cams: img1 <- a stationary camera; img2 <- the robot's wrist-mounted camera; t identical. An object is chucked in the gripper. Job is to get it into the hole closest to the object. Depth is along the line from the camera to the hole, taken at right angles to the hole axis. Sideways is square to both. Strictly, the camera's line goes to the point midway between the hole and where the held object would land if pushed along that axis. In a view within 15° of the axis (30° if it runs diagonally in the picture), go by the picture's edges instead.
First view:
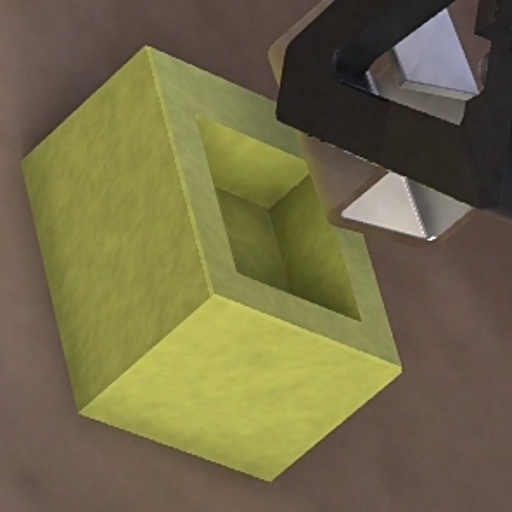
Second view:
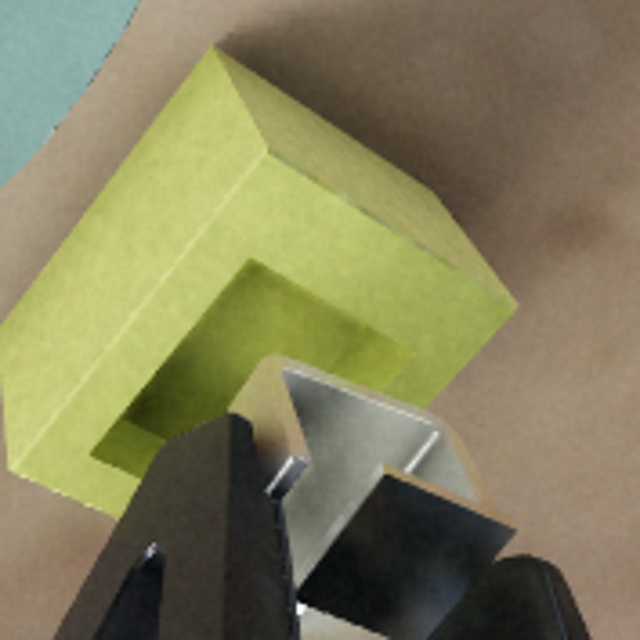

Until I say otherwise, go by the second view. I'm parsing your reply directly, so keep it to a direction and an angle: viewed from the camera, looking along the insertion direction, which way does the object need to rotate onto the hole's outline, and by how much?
clockwise 8°

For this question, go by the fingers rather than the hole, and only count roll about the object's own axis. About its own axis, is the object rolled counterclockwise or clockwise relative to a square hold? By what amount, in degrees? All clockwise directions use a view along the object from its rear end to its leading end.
counterclockwise, 7°

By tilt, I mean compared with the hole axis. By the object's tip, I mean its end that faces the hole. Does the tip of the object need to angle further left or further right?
Further left

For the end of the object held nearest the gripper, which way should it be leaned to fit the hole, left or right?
right
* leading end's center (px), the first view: (344, 154)
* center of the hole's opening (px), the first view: (277, 217)
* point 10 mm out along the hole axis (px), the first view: (319, 180)
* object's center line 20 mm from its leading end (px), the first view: (430, 81)
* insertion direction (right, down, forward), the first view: [-0.66, 0.58, 0.48]
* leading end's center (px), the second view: (281, 487)
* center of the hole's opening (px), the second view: (252, 404)
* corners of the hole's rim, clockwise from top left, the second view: (249, 256), (416, 353), (255, 532), (87, 455)
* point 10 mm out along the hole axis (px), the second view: (271, 454)
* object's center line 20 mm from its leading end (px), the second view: (322, 621)
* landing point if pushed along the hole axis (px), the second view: (250, 401)
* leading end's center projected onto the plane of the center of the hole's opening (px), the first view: (275, 215)
